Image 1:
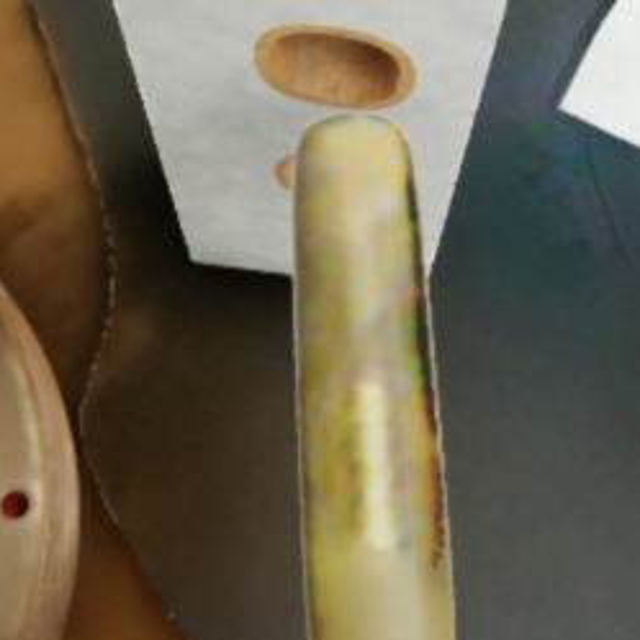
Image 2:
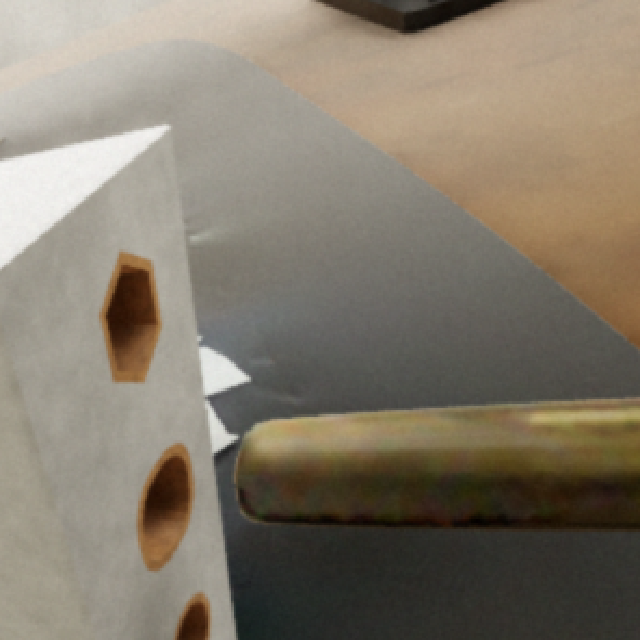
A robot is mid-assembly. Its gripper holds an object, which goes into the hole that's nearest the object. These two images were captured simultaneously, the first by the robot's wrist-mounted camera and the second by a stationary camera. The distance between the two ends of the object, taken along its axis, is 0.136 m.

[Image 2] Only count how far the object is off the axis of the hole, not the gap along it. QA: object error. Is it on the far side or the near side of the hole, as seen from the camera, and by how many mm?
Near side, 0.7 mm

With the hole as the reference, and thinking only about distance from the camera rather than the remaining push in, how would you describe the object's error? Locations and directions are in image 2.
Closer to the camera than the target

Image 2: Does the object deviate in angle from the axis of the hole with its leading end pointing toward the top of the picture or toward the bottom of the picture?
down

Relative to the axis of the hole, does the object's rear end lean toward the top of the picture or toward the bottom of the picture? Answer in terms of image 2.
up

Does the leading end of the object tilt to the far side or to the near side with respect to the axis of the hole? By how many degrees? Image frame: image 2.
7 degrees to the near side

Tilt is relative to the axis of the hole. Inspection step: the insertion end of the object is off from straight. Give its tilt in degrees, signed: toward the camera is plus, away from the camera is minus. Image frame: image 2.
7°
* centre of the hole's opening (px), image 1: [334, 69]
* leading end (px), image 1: [351, 131]
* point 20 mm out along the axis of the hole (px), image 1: [312, 251]
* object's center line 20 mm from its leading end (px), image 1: [362, 326]
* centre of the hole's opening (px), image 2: [167, 507]
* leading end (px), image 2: [240, 473]
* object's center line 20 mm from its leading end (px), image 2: [435, 468]
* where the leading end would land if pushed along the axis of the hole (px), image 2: [170, 467]
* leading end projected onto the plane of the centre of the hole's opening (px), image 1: [360, 49]

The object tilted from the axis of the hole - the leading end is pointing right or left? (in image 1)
left

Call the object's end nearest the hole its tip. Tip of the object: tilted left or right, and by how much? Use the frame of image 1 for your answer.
Left by 9°

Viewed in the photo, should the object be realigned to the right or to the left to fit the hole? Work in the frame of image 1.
Left

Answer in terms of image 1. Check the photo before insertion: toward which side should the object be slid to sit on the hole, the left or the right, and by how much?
The left, 2.4 mm
